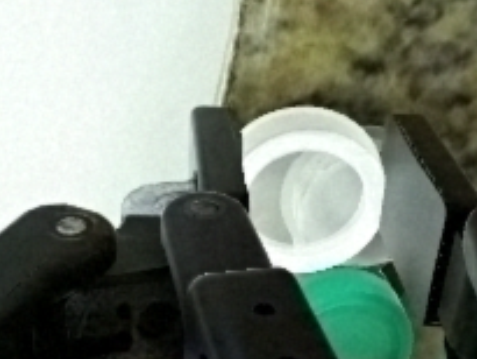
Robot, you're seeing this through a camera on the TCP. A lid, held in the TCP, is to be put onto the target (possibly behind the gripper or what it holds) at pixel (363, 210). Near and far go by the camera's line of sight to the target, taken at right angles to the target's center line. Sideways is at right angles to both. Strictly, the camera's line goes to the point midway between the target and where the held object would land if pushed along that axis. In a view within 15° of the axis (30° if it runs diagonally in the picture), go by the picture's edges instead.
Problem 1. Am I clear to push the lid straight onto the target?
No. Move the lid 9.7 mm right and 15.3 mm away from the camera. Then guide it straight on.

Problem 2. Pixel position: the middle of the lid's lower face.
x=297, y=182

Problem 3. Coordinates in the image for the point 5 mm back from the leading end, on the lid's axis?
x=301, y=195

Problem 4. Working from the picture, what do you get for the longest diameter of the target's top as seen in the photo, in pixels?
137

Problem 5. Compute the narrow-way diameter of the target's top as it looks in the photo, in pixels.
115

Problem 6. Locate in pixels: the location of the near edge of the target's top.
x=341, y=154

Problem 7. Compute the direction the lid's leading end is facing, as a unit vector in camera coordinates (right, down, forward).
[0.02, -0.43, 0.90]

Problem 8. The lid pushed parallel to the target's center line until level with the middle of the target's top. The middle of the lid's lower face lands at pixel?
x=292, y=165

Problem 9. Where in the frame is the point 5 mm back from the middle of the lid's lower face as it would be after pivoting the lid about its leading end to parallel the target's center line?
x=301, y=194
